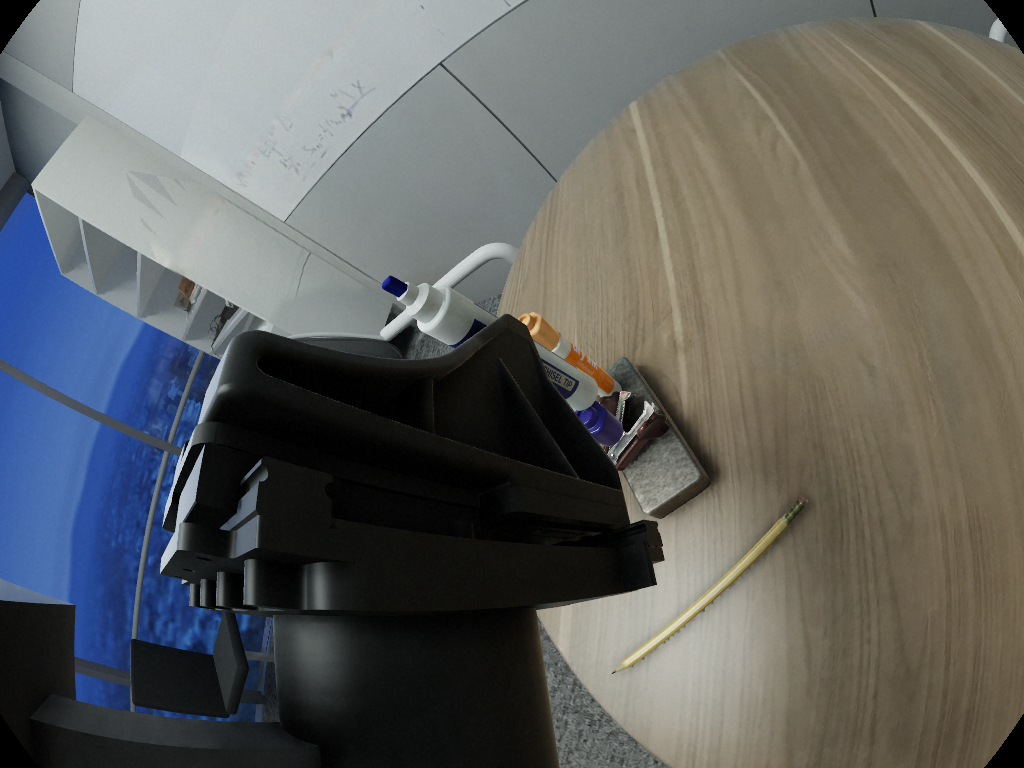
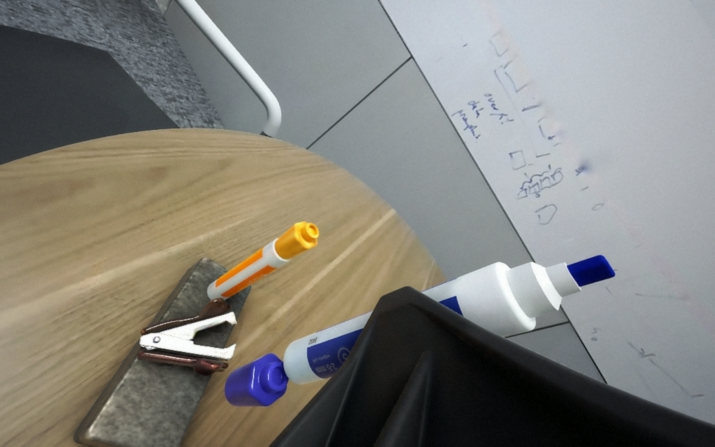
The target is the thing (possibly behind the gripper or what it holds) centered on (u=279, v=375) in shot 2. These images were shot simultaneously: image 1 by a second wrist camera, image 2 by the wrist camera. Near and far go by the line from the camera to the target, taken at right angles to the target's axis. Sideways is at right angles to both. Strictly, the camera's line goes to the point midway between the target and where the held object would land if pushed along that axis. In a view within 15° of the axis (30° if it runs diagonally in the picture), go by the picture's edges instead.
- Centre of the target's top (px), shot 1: (582, 414)
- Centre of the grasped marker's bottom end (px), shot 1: (582, 393)
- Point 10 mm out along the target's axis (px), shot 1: (571, 407)
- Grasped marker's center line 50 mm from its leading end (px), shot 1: (514, 353)
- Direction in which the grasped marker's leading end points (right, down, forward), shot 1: [0.66, 0.33, 0.67]
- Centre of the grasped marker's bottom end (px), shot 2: (300, 361)
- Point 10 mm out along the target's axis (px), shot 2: (294, 371)
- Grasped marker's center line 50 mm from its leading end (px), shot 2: (389, 333)
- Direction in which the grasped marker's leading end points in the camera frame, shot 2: [-0.71, 0.45, 0.54]
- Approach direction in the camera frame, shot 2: [-0.75, 0.44, 0.50]
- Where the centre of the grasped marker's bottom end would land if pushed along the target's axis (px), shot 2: (295, 362)
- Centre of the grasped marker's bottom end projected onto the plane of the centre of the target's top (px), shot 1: (586, 396)

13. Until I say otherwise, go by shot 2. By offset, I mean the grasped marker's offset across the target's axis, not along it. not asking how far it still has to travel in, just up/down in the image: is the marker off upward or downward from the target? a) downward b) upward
b

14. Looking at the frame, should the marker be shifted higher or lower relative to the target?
Lower

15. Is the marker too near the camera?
No

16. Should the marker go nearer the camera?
Yes

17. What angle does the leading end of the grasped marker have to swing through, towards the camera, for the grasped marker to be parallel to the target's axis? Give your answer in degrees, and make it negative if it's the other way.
3.5

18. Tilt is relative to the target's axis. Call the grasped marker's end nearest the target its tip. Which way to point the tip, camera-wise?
Toward the camera.

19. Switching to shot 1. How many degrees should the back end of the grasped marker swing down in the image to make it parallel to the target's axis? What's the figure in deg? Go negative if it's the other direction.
-3.5

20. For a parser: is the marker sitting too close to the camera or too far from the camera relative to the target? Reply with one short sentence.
It is too far from the camera.
